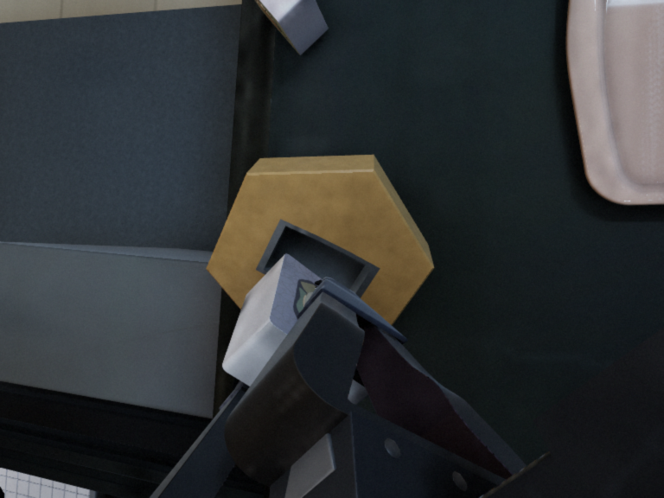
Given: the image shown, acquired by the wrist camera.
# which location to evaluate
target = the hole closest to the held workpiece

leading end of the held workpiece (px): (308, 302)
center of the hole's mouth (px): (316, 269)
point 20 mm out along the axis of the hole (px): (310, 295)
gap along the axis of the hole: 27.8 mm
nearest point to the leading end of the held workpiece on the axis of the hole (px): (307, 308)
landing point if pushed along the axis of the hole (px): (317, 264)

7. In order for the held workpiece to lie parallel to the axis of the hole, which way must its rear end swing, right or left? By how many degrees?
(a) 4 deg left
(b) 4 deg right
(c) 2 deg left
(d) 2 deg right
a

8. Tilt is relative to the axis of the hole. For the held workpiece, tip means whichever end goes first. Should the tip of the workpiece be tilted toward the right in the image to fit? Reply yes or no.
yes

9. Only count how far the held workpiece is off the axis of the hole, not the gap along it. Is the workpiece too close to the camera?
Yes.

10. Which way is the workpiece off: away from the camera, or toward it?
toward

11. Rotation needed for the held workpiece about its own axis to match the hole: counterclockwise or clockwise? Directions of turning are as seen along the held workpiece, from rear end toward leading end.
counterclockwise

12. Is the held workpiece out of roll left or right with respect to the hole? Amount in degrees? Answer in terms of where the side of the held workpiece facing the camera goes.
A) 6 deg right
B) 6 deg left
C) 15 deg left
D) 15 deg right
D

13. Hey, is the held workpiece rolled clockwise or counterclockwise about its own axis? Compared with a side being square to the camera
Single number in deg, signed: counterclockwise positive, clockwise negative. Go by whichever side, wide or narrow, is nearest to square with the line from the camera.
-35
